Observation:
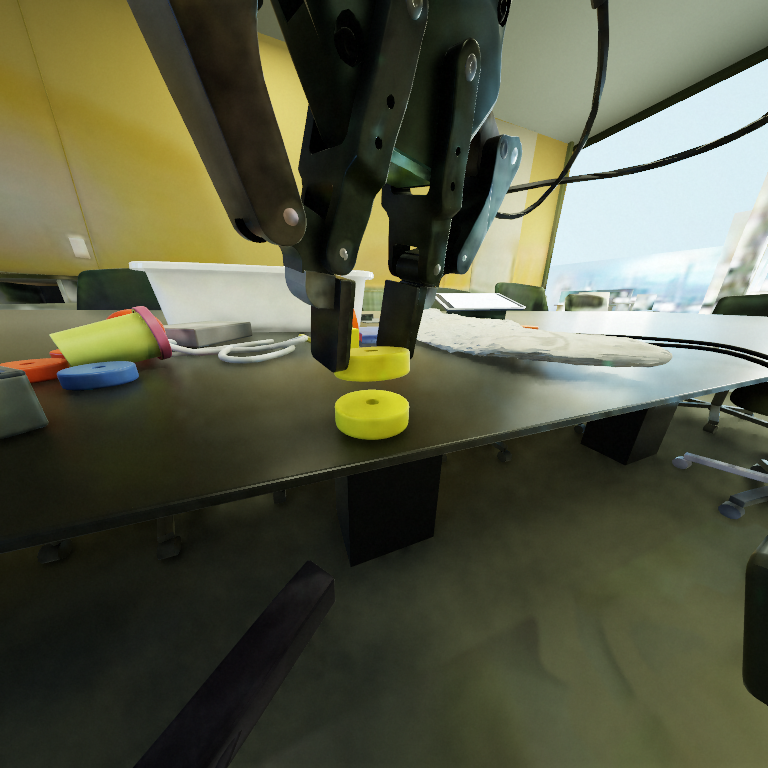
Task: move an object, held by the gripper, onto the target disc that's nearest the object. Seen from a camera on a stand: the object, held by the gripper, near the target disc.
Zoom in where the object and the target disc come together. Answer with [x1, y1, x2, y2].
[300, 310, 450, 460]
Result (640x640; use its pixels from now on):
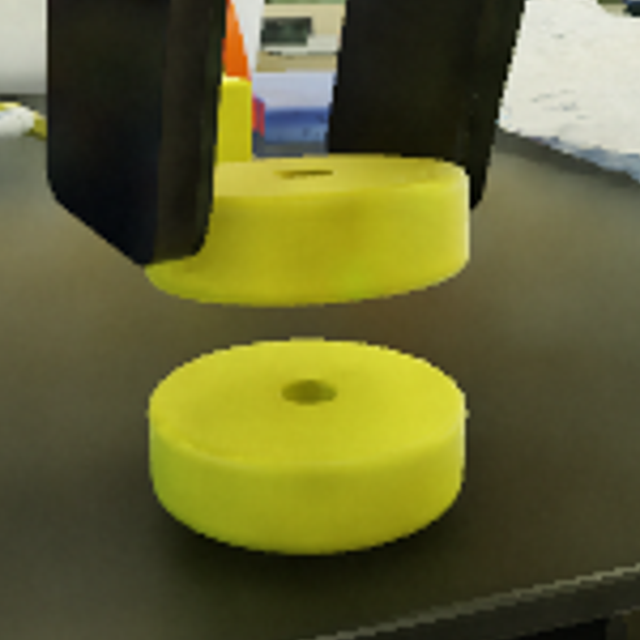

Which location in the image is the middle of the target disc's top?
(308, 391)

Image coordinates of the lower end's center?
(308, 269)

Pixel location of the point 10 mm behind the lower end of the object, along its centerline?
(303, 181)

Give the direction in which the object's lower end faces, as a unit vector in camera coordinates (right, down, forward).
[0.04, 0.97, 0.25]

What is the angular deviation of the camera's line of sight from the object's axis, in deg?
78

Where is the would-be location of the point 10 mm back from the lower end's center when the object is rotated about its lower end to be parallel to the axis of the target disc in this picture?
(309, 182)

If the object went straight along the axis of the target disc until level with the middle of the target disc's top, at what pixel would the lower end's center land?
(308, 381)

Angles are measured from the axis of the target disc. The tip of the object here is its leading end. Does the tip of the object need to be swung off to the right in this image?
No.

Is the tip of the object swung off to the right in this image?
Yes.

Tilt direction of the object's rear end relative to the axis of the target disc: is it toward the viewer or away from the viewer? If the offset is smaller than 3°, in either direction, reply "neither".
away

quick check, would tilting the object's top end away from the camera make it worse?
yes

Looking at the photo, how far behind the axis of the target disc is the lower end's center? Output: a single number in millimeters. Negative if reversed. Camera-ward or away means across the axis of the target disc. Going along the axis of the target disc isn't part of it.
2.9
